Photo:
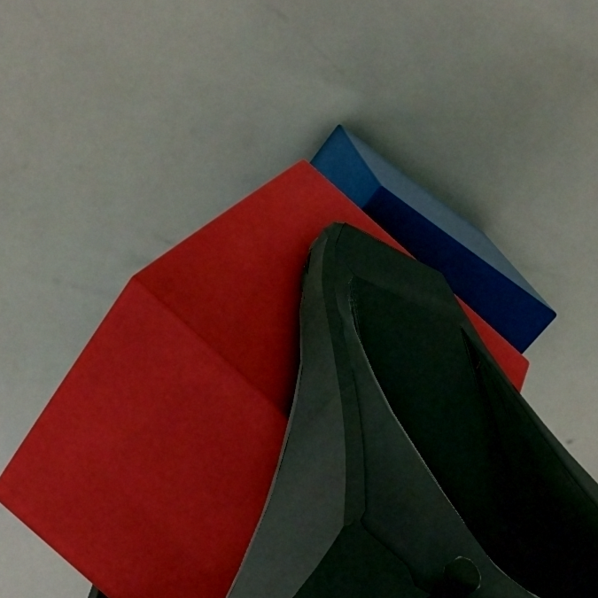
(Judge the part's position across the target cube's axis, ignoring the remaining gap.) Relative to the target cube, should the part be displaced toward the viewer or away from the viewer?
Away from the viewer

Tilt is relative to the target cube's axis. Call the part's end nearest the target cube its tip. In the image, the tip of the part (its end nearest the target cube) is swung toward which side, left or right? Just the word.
right

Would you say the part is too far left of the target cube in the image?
Yes

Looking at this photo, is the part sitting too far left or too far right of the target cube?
It's sitting too far left.

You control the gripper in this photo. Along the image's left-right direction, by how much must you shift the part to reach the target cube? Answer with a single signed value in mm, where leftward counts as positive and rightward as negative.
-12.0 mm
